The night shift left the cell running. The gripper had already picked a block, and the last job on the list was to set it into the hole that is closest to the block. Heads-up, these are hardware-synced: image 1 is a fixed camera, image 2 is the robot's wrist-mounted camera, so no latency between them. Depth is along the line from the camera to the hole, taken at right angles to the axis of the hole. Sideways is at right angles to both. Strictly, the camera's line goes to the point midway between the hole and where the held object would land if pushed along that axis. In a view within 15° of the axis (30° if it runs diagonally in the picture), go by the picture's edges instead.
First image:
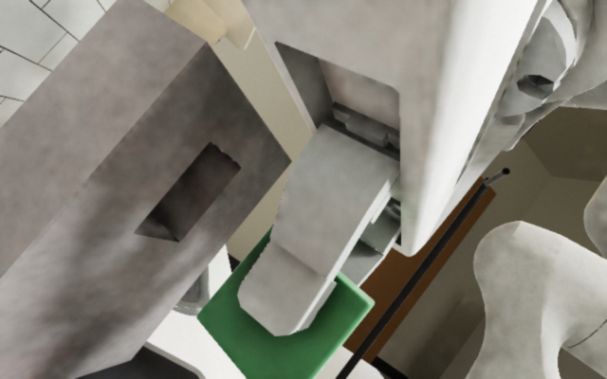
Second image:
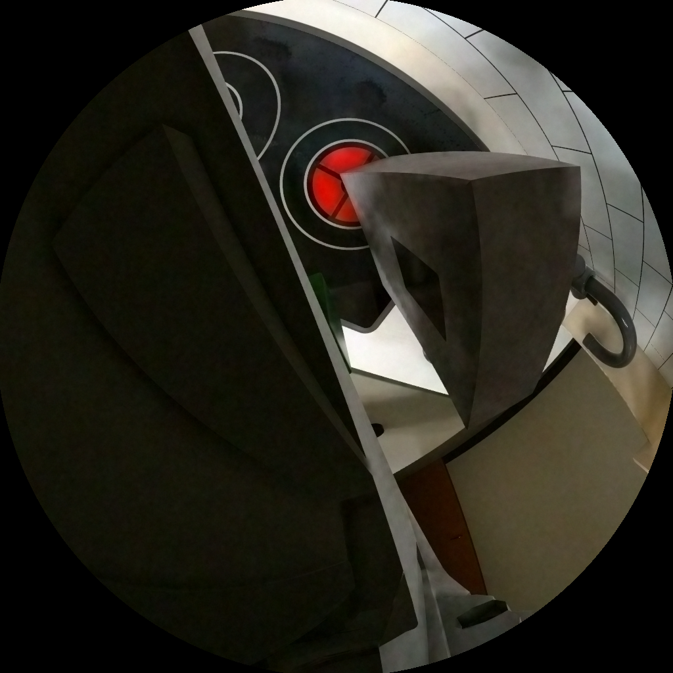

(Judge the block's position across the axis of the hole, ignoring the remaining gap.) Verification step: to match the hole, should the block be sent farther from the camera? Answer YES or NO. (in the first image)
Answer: NO
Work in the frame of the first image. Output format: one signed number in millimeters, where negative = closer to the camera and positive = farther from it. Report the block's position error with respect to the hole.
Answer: 5.9
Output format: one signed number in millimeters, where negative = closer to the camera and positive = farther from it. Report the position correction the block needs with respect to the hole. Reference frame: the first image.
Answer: -5.9
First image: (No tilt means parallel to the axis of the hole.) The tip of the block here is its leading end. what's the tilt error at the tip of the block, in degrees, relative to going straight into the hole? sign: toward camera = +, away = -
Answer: -3°
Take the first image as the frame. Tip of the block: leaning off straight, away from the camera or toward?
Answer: Away
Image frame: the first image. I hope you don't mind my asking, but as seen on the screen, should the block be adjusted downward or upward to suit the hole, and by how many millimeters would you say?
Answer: Upward, 5.3 mm
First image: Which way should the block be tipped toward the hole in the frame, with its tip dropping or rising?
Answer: dropping
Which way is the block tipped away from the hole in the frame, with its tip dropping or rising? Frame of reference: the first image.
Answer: rising
